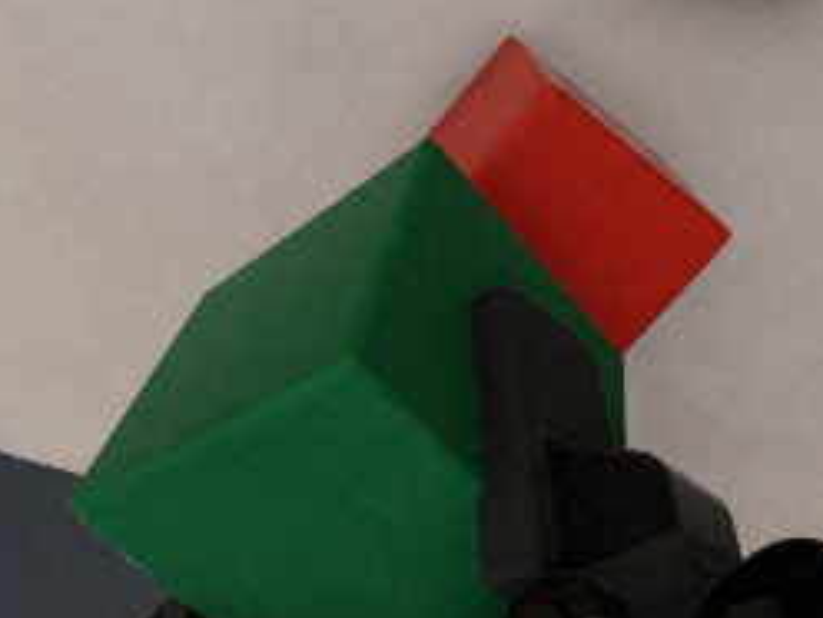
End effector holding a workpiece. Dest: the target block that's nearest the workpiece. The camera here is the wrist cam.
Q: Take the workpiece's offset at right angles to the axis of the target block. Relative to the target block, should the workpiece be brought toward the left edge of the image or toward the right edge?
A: It should be brought toward the right edge.
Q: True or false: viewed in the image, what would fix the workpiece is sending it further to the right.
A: True
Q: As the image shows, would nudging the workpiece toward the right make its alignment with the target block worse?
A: No
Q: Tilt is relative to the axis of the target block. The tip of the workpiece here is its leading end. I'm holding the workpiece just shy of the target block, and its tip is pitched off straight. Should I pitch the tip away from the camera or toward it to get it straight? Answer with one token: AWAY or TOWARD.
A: AWAY
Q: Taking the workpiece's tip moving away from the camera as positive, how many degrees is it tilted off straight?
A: -4°
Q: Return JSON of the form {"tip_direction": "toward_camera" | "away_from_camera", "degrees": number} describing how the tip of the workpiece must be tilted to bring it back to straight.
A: {"tip_direction": "away_from_camera", "degrees": 4}
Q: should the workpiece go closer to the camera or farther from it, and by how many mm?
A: farther from the camera, 9 mm
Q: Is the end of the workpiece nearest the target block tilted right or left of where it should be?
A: right
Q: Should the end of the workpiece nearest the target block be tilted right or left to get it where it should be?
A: left
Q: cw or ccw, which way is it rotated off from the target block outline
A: cw
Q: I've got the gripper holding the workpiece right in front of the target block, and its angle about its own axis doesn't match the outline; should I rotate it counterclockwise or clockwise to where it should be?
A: Rotate it 11° counterclockwise.
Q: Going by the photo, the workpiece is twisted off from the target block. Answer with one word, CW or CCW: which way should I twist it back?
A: CCW
